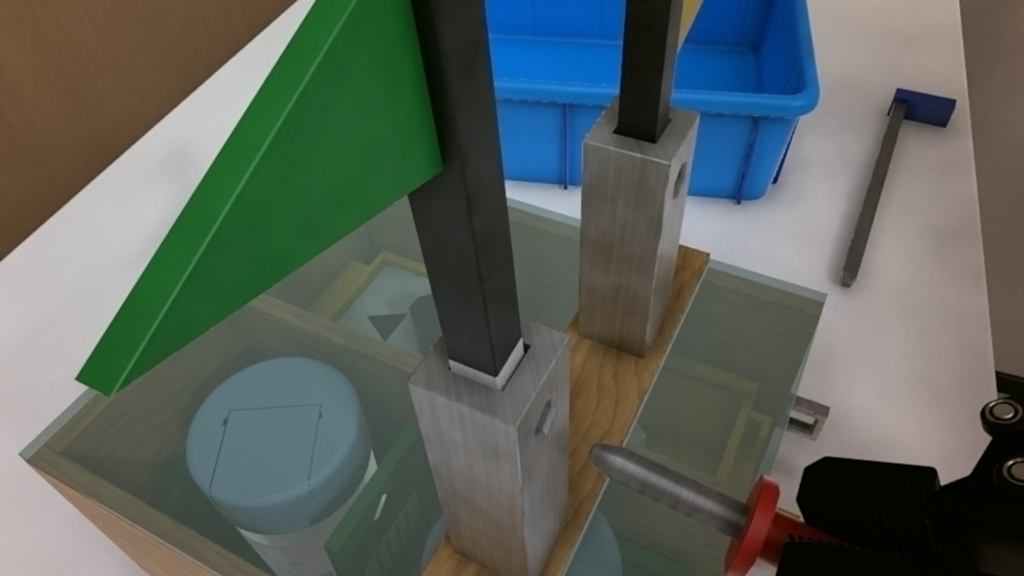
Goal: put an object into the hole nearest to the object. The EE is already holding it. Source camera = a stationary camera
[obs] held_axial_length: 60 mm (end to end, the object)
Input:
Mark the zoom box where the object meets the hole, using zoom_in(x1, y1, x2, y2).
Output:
zoom_in(480, 286, 770, 576)
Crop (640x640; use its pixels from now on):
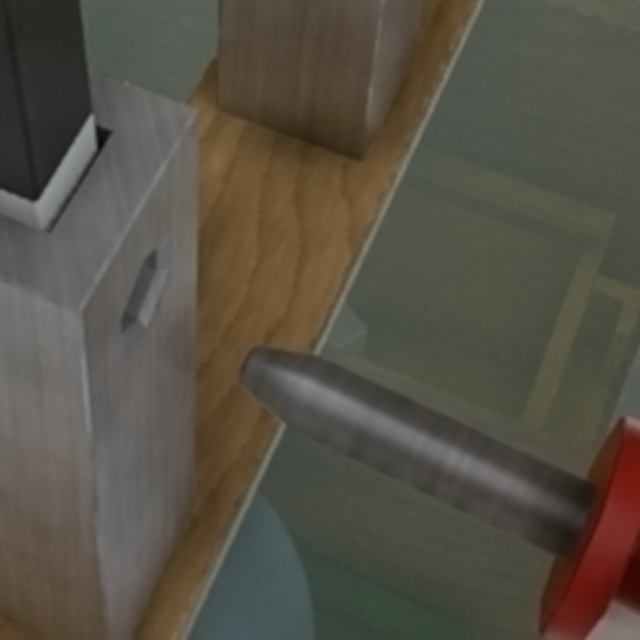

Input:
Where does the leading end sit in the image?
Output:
(244, 363)

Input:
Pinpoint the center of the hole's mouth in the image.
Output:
(144, 293)

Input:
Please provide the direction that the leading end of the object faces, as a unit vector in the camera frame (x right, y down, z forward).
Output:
[-0.89, -0.37, 0.28]

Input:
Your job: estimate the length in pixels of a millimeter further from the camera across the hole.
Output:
3.2

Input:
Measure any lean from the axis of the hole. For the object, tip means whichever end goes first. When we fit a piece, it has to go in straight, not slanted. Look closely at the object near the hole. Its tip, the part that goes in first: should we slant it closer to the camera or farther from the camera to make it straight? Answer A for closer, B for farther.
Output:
B

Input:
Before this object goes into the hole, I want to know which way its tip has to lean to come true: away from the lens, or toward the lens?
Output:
Away from the lens

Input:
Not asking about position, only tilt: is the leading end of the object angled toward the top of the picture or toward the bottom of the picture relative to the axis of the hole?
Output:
up

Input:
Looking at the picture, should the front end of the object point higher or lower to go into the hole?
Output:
lower

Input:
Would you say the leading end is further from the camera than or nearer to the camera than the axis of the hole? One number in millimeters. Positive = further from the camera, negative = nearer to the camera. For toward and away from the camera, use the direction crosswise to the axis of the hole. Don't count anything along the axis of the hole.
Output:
4.6

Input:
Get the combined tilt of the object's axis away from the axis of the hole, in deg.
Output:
5°
